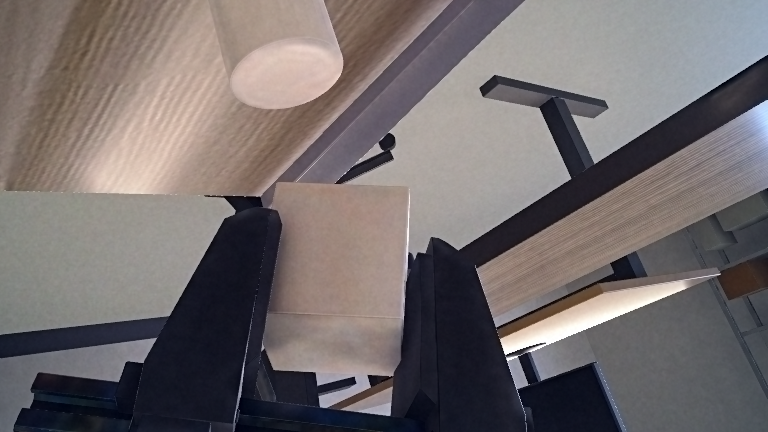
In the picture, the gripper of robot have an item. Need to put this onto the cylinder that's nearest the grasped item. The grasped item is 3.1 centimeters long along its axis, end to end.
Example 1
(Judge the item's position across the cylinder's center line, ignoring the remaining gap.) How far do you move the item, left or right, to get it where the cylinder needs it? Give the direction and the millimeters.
3.4 mm left
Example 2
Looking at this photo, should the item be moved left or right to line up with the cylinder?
It should be moved left.
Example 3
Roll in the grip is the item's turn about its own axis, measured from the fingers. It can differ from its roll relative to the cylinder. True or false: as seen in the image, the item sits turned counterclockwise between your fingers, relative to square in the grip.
True
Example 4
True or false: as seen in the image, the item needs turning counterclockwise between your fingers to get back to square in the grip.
False
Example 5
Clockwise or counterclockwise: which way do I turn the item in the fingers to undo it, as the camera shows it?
clockwise
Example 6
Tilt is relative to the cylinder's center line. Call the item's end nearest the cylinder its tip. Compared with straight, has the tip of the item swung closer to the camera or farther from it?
farther
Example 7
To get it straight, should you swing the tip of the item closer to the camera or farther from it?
closer
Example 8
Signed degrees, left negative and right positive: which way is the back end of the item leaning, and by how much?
-20°
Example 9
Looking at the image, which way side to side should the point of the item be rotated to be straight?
Left
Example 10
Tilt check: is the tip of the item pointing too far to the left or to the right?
right
